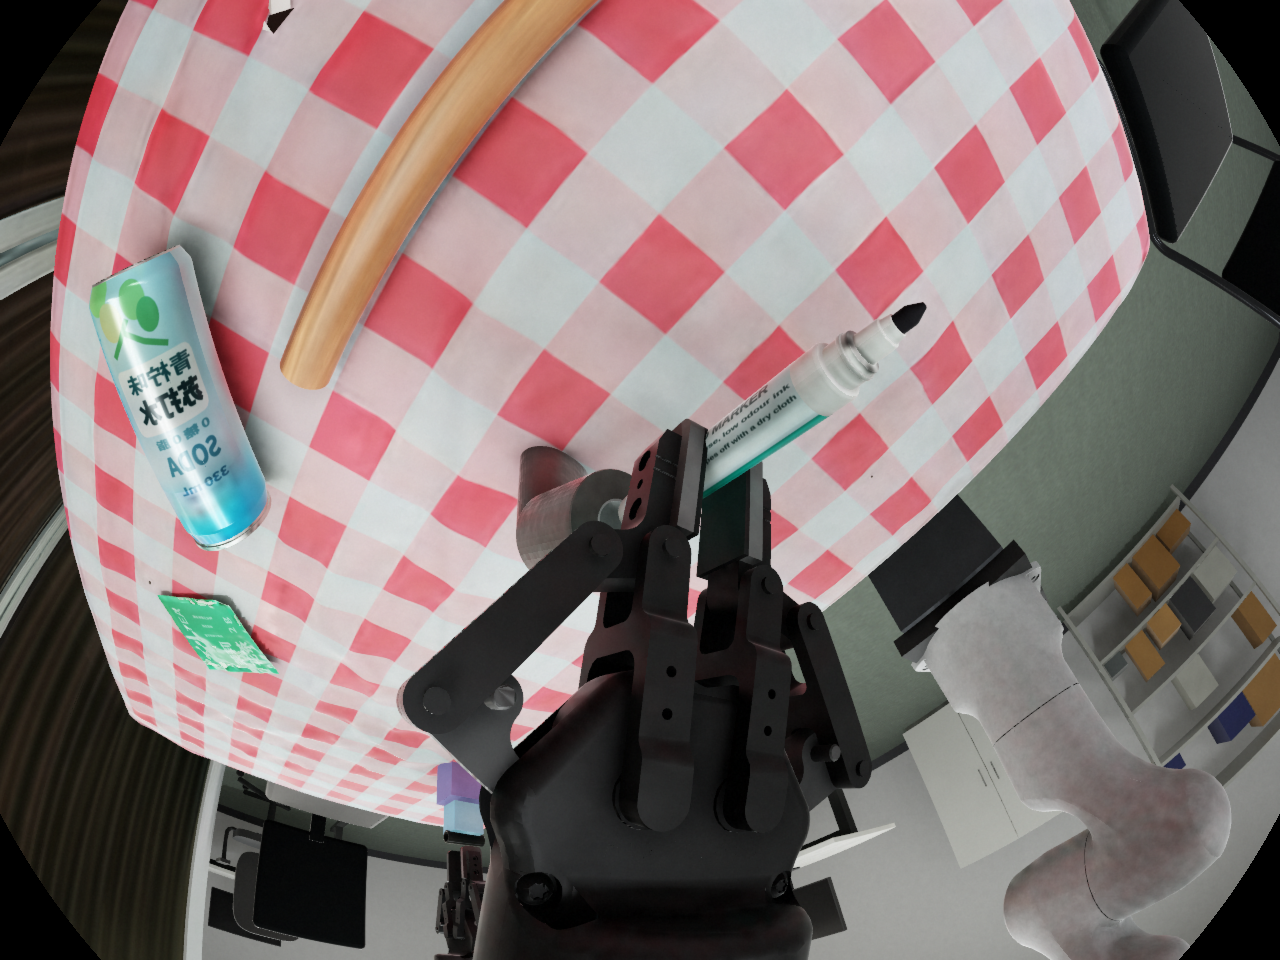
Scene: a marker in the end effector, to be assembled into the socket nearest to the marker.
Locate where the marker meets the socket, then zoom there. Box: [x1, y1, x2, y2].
[560, 390, 770, 600]
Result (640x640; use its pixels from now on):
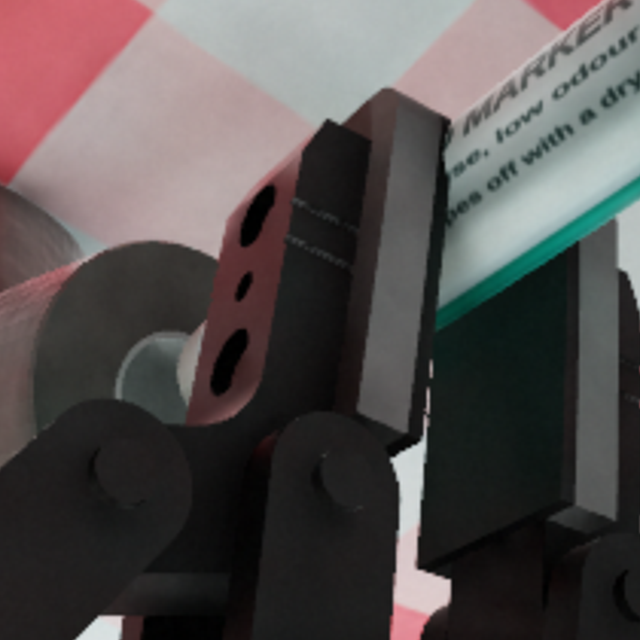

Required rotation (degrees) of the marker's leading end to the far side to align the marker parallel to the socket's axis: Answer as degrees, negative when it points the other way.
-5

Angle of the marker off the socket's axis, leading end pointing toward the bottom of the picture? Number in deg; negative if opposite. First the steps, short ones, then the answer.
Leading end at [228, 385]
50 mm back along its center line: [475, 208]
If it were straight, that would be at [538, 305]
The difference has a component of 108.5 px toward the top of the picture
At about 10.09 px/mm, that's 108.5 / 10.09 = 10.8 mm
Its tail end leans asin(10.8 / 50) = 12° that way, so its leading end points toward the bottom of the picture
So: 12

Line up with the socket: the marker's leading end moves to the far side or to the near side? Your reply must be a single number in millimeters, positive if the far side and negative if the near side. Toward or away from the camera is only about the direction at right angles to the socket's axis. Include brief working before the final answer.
Leading end at [228, 385], socket at [178, 406]
Gap along the axis ≈ 6.3 mm
Pushed straight in, it lands at [198, 392]
Its miss has a component of 22.8 px to the far side
Scale that way ≈ 6.27 px/mm
Offset = 22.8 / 6.27 = 3.6 mm
So: -3.6

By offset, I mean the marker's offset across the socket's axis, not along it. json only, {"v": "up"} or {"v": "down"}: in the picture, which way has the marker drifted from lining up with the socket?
{"v": "up"}

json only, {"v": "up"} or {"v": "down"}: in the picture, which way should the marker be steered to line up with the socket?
{"v": "down"}

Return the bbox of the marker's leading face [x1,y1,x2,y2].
[173, 327, 282, 444]

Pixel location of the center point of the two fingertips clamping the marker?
[443, 241]

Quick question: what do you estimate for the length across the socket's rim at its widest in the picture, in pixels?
138

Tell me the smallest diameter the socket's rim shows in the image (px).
109

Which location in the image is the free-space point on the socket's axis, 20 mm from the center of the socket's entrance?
[280, 380]

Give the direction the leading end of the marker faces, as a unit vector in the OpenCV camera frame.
[-0.49, 0.40, 0.77]
